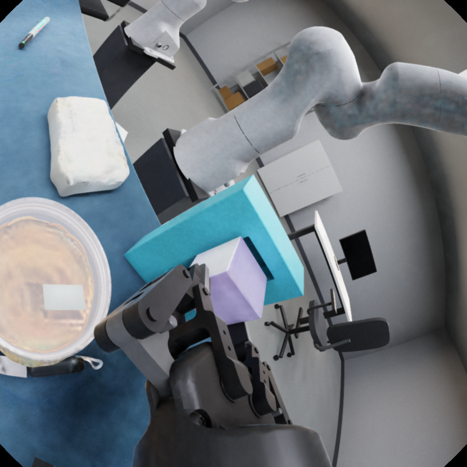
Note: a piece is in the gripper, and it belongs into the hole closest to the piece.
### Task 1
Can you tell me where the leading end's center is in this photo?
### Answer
[231, 266]
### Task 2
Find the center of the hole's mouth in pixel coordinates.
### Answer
[239, 266]
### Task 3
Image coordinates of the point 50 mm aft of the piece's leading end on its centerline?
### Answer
[217, 304]
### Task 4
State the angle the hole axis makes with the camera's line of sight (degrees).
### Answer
41°
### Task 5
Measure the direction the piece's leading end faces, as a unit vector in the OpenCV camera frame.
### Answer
[0.21, -0.47, 0.86]
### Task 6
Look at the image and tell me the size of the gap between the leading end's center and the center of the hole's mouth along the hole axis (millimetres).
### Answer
2.4 mm
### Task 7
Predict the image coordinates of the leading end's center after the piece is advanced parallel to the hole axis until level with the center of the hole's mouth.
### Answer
[232, 264]
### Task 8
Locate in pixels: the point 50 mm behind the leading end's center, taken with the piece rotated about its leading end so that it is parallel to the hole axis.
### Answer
[215, 304]
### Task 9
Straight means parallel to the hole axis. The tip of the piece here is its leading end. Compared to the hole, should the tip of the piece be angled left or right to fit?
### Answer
Right.
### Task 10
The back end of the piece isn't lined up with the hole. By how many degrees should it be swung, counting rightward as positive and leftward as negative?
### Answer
-2°
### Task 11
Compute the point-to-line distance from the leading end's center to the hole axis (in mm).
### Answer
6.5 mm
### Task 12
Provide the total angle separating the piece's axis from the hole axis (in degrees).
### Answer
3°
